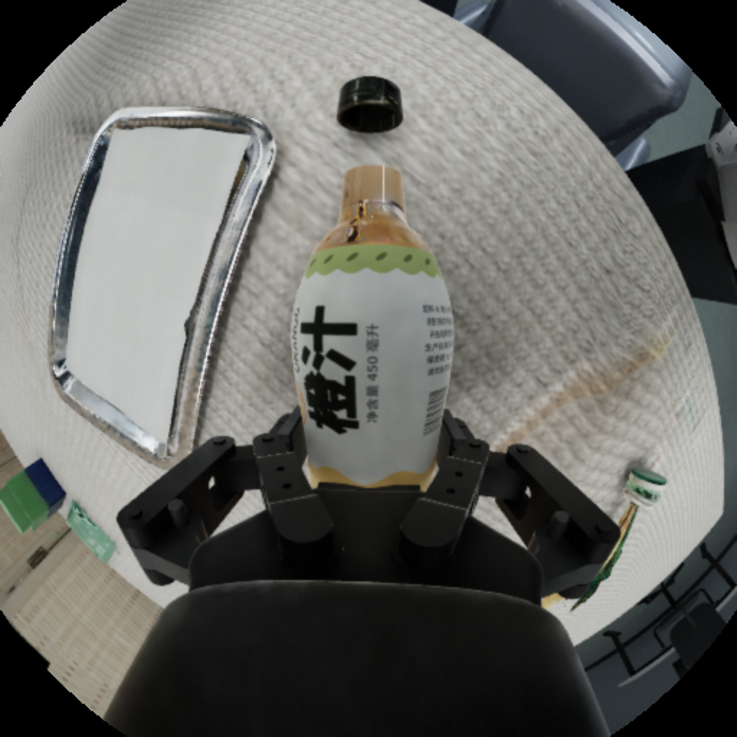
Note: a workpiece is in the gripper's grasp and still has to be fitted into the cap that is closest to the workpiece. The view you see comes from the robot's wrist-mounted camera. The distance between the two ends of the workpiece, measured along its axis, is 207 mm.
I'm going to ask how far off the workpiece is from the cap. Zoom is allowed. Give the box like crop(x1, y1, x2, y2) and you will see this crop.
crop(160, 30, 600, 470)
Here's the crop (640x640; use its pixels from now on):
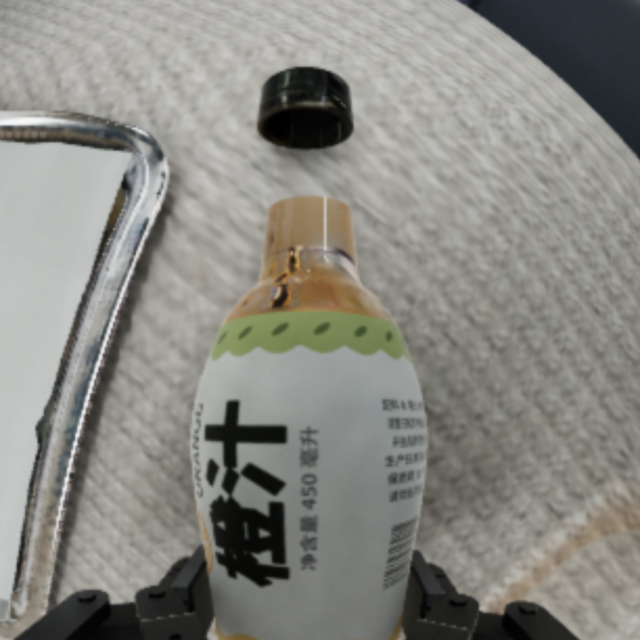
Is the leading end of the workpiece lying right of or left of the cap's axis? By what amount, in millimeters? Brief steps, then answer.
Leading end at (309,214), cap at (305,129)
Gap along the axis ≈ 33.5 mm
Pushed straight in, it lands at (310,126)
Its miss has a component of 5.4 px right
Scale that way ≈ 3.09 px/mm
Offset = 5.4 / 3.09 = 1.7 mm
Final answer: right, 1.7 mm
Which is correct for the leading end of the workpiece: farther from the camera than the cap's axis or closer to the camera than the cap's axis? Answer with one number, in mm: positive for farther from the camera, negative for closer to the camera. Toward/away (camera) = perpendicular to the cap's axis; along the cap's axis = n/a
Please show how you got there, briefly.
Leading end at (309,214), cap at (305,129)
Gap along the axis ≈ 33.5 mm
Pushed straight in, it lands at (310,126)
Its miss has a component of 3.0 px closer to the camera
Scale that way ≈ 1.45 px/mm
Offset = 3.0 / 1.45 = 2.1 mm
Final answer: -2.1
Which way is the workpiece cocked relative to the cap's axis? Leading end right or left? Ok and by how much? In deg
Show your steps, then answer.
Leading end at (309,214)
50 mm back along its center line: (309,369)
If it were straight, that would be at (307,369)
The difference has a component of 2.2 px right
At about 3.35 px/mm, that's 2.2 / 3.35 = 0.7 mm
Its back end leans asin(0.7 / 50) = 1° that way, so its leading end points left
Final answer: left, 1°
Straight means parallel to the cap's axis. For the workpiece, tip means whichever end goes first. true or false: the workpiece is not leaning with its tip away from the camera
false
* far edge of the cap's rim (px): (305,148)
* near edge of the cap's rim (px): (305,107)
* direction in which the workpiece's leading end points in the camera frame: [0.00, -0.98, -0.19]
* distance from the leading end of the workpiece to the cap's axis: 2.7 mm
